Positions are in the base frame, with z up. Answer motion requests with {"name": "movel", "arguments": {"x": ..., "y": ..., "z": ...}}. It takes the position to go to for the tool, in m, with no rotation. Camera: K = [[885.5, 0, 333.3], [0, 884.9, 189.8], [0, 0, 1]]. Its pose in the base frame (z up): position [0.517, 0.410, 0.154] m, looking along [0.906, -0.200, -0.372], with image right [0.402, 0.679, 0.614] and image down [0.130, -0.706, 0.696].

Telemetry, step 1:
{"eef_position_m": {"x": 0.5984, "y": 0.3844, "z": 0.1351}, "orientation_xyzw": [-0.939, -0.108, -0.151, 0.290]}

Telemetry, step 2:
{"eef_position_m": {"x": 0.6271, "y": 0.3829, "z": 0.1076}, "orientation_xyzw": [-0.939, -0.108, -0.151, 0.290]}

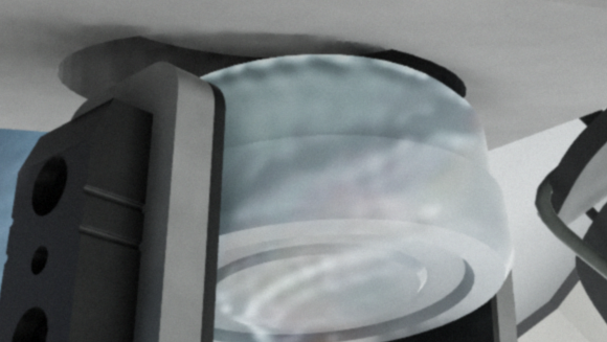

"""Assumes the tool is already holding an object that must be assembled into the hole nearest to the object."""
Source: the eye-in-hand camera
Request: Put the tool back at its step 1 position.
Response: {"name": "movel", "arguments": {"x": 0.5984, "y": 0.3844, "z": 0.1351}}
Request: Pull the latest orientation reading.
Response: [-0.939, -0.108, -0.151, 0.290]
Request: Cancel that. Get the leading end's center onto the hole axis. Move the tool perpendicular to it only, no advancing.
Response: {"name": "movel", "arguments": {"x": 0.6247, "y": 0.3791, "z": 0.1039}}
